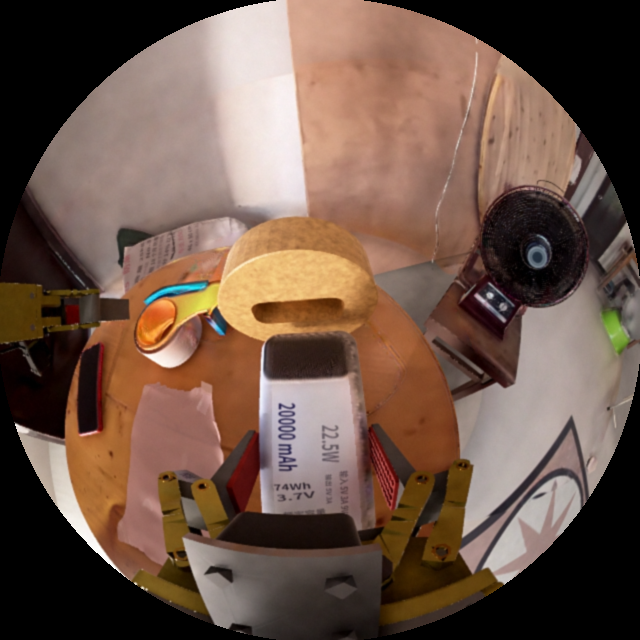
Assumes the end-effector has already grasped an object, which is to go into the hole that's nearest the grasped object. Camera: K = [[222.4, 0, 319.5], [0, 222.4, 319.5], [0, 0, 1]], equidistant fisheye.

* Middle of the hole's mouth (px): (297, 311)
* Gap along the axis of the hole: 18 mm
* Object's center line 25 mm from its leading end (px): (310, 367)
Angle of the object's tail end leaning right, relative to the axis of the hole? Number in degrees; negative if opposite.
-1
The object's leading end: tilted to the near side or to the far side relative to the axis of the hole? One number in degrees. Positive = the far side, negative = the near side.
1
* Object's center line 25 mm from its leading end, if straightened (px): (310, 367)
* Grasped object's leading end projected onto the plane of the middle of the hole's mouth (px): (308, 318)
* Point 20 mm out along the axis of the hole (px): (298, 334)
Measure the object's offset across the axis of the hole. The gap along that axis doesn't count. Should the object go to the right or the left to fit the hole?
It should go to the left.
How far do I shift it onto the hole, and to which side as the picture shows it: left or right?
8 mm to the left
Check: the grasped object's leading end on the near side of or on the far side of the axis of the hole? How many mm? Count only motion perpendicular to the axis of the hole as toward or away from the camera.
10 mm to the far side
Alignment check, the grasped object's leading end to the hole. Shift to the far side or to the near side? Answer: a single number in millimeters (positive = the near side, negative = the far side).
10
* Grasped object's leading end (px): (309, 337)
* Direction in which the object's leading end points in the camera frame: [-0.06, -0.85, 0.52]
